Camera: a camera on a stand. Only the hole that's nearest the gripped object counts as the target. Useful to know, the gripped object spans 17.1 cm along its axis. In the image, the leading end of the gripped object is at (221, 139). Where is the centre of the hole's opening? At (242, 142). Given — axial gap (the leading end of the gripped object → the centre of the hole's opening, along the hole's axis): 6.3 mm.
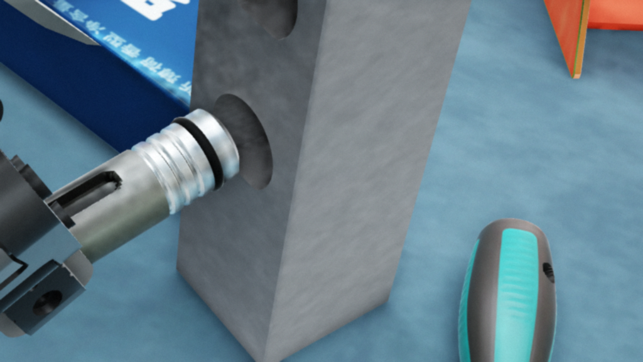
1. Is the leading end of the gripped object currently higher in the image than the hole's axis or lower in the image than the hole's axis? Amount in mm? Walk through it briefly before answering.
Leading end at (221, 139), hole at (242, 142)
Gap along the axis ≈ 6.3 mm
Pushed straight in, it lands at (243, 130)
Its miss has a component of 10.6 px toward the top of the picture
Scale that way ≈ 4.36 px/mm
Offset = 10.6 / 4.36 = 2.4 mm
So: 2.4 mm higher
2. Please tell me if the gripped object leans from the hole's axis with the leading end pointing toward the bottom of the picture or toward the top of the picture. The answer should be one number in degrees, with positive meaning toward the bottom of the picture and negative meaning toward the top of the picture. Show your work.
Leading end at (221, 139)
30 mm back along its center line: (109, 206)
If it were straight, that would be at (106, 188)
The difference has a component of 17.4 px toward the bottom of the picture
At about 4.65 px/mm, that's 17.4 / 4.65 = 3.7 mm
Its back end leans asin(3.7 / 30) = 7° that way, so its leading end points toward the top of the picture
So: -7
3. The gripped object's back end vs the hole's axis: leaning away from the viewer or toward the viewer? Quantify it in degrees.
8 deg away
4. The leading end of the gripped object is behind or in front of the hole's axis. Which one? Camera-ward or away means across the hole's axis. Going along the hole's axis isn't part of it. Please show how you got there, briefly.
Leading end at (221, 139), hole at (242, 142)
Gap along the axis ≈ 6.3 mm
Pushed straight in, it lands at (243, 130)
Its miss has a component of 6.5 px toward the viewer
Scale that way ≈ 2.08 px/mm
Offset = 6.5 / 2.08 = 3.1 mm
So: In front
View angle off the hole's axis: 62 deg
